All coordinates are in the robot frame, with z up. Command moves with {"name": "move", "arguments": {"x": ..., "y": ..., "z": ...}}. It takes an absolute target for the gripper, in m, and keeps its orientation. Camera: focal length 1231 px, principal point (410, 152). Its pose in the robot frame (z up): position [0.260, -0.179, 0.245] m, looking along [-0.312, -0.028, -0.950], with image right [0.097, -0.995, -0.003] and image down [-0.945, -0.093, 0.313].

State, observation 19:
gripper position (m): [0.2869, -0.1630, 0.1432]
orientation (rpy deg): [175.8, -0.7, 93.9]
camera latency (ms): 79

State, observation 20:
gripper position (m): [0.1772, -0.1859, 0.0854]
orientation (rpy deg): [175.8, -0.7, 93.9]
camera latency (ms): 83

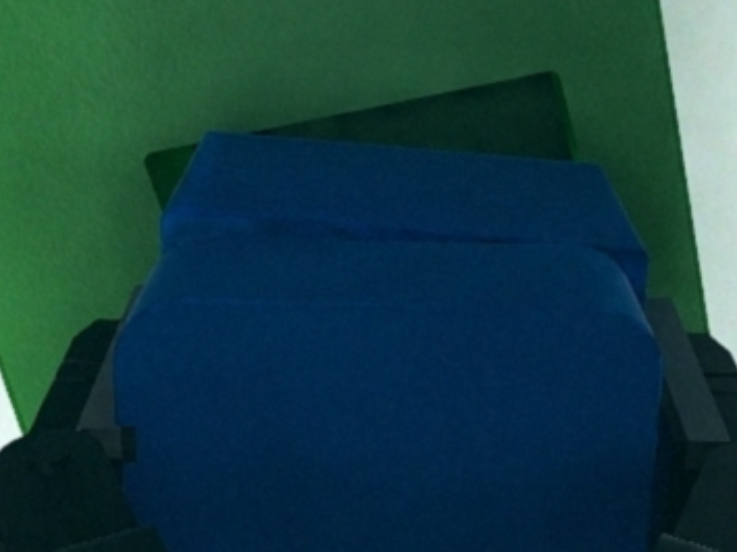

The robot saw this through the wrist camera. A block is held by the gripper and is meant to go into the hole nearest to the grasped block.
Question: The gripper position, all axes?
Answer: [0.1772, -0.1859, 0.0854]
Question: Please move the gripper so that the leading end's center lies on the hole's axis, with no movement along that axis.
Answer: {"name": "move", "arguments": {"x": 0.1809, "y": -0.1858, "z": 0.0854}}
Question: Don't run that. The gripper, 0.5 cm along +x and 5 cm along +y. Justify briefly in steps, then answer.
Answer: Now at [0.1772, -0.1859, 0.0854]
Move by [0.0050, 0.0500, 0.0000]
x: 0.1772 + 0.0050 = 0.1822
y: -0.1859 + 0.0500 = -0.1359
z: 0.0854 + 0.0000 = 0.0854
Final answer: {"name": "move", "arguments": {"x": 0.1822, "y": -0.1359, "z": 0.0854}}
